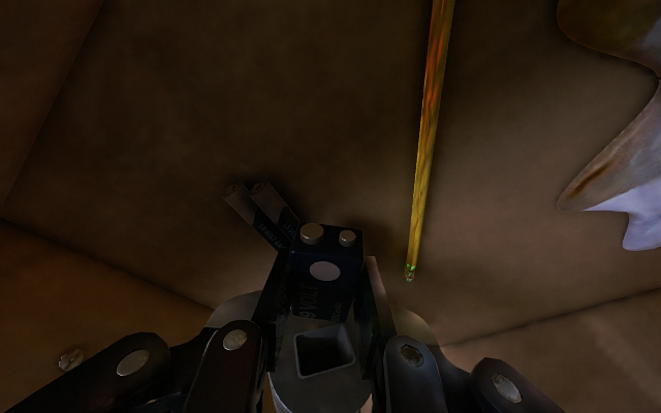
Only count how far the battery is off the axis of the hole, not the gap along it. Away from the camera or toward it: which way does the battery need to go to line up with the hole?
toward
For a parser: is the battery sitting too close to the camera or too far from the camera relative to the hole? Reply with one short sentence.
It is too far from the camera.
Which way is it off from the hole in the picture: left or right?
Left
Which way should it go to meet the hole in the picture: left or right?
Right
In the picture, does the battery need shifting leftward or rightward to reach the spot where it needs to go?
It needs shifting rightward.
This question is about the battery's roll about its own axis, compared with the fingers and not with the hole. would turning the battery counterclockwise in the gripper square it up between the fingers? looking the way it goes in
yes
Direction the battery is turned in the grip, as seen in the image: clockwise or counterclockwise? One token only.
clockwise
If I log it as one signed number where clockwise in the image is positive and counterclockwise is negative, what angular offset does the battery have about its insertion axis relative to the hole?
21°
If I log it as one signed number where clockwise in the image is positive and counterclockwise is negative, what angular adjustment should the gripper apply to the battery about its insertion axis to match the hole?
-21°
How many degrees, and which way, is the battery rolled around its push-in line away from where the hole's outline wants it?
21° clockwise.
